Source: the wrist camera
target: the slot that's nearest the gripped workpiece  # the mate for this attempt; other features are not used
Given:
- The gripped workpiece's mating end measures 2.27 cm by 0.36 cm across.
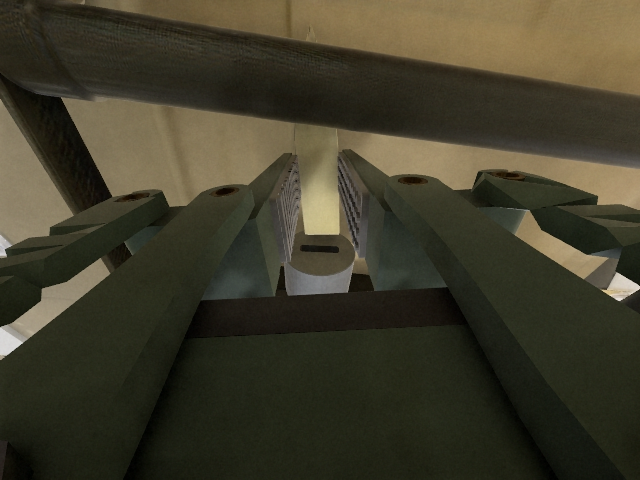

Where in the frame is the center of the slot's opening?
(319,248)
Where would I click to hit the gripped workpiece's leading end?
(322,233)
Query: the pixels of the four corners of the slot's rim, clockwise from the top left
(300,244), (338,246), (339,253), (299,251)
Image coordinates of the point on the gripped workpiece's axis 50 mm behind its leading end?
(317,152)
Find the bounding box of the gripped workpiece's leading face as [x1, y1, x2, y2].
[304, 232, 339, 235]
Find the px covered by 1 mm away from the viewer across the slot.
1.0
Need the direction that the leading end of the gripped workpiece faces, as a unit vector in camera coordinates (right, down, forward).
[0.06, 0.85, 0.52]
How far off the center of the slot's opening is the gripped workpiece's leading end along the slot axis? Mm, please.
10.5 mm
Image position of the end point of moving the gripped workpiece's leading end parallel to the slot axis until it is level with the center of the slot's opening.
(321,246)
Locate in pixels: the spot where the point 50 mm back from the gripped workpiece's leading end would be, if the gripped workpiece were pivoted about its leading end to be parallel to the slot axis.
(328,154)
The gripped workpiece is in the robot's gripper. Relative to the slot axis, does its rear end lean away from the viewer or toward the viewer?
away
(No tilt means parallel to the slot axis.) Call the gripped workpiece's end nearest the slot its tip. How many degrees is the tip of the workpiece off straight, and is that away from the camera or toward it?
6°, toward the camera
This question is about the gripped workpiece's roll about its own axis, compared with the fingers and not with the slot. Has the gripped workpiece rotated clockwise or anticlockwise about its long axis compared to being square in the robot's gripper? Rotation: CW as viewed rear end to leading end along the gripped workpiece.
clockwise
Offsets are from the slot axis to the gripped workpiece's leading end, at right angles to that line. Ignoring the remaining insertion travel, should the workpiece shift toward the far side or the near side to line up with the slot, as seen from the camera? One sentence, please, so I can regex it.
It should shift toward the near side.
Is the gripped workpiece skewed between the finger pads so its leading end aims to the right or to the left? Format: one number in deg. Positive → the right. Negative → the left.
0
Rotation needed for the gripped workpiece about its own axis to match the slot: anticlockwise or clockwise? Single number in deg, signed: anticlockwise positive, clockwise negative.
+4
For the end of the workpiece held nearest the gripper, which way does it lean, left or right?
left
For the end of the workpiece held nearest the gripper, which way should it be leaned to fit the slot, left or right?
right
